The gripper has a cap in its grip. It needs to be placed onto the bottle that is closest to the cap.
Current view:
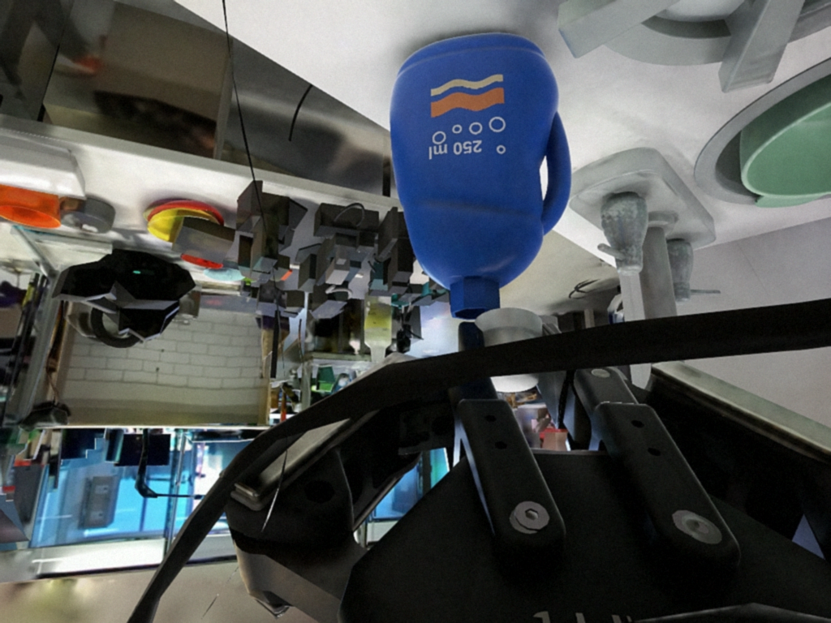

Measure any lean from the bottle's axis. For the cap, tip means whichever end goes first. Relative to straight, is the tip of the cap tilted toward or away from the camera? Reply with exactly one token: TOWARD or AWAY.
AWAY

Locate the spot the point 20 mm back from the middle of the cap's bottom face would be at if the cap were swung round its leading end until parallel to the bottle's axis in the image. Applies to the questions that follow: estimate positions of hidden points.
(510, 377)

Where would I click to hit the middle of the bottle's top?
(475, 314)

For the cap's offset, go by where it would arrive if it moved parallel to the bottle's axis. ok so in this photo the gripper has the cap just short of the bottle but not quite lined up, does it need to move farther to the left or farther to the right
farther to the left

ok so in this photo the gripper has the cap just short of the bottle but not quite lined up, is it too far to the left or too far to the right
too far to the right

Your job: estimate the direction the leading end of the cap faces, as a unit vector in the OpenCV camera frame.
[0.05, -0.86, 0.50]

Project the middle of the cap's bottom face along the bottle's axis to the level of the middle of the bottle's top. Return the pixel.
(506, 310)

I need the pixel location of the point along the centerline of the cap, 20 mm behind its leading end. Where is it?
(510, 374)

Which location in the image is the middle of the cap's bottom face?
(507, 323)

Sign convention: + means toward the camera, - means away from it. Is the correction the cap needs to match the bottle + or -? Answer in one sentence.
The correction is -.
